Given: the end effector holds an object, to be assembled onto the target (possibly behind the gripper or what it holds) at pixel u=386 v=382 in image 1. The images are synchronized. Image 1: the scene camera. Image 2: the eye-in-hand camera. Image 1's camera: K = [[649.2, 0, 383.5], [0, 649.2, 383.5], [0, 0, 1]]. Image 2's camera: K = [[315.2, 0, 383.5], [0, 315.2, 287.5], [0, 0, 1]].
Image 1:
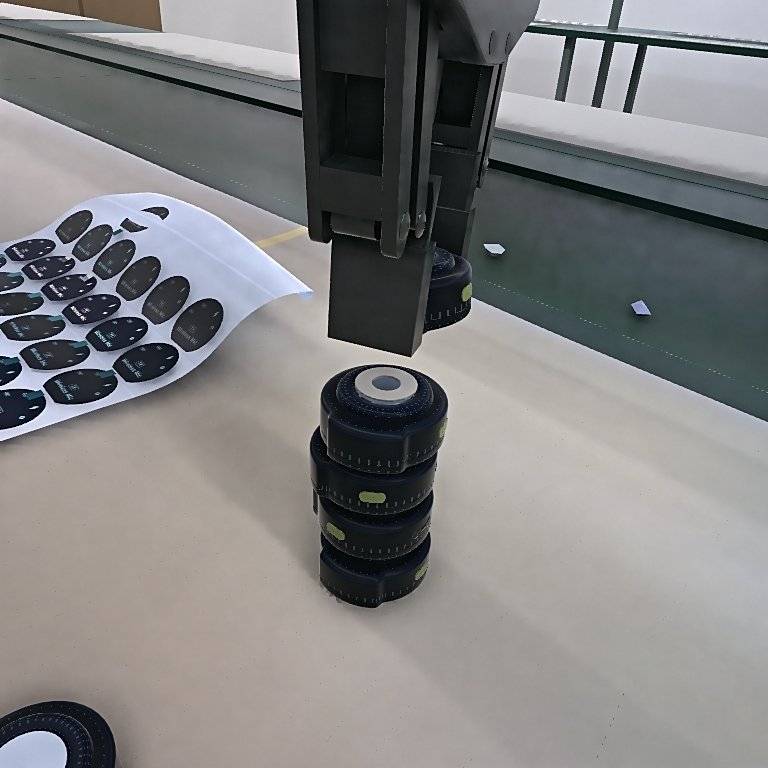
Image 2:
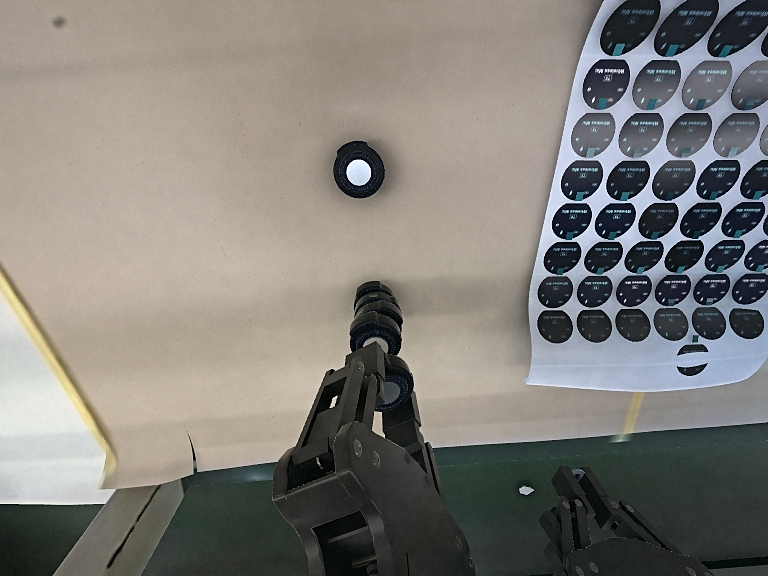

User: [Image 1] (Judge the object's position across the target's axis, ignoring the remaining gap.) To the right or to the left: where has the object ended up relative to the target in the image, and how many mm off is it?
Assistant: To the right, 3 mm

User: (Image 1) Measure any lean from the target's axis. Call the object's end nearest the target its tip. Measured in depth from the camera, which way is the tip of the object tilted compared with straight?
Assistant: Toward the camera

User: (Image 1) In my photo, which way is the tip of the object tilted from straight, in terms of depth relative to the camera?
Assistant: Toward the camera

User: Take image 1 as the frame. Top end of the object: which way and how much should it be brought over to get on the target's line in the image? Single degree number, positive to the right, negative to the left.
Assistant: 6.2°

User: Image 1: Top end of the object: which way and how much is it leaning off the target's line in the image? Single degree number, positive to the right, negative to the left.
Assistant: -6.2°

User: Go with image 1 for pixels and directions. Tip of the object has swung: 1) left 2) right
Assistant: 2

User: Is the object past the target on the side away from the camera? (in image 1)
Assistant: Yes
